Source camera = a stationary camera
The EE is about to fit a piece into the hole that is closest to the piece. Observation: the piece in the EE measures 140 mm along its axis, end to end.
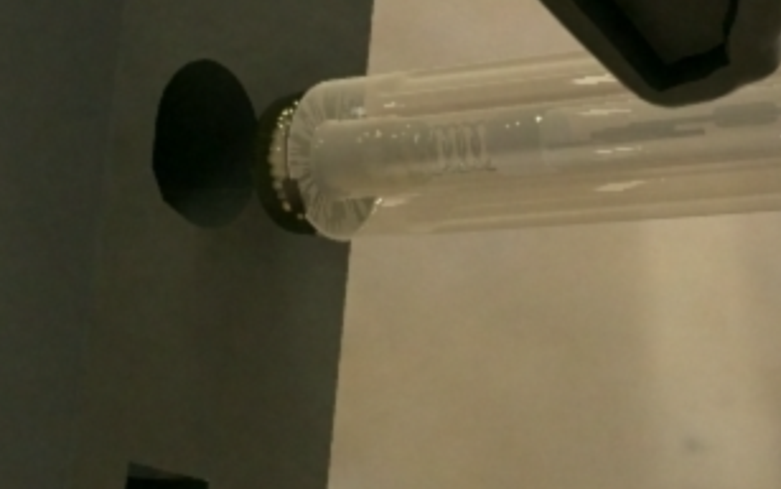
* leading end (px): [282, 165]
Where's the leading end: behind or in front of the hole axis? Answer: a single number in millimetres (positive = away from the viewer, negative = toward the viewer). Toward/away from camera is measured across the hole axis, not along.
3.9
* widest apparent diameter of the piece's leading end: 138 px
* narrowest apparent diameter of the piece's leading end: 84 px
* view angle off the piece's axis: 53°
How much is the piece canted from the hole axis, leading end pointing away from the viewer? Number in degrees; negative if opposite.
1
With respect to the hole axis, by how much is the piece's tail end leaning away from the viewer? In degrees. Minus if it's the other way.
-1
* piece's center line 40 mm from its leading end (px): [680, 127]
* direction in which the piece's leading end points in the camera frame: [-0.73, 0.12, 0.68]
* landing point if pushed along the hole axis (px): [233, 168]
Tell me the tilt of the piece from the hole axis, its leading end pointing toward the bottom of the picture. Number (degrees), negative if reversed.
2
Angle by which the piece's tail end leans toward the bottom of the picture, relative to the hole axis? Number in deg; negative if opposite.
-2
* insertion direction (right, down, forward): [-0.74, 0.09, 0.67]
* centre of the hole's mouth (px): [206, 145]
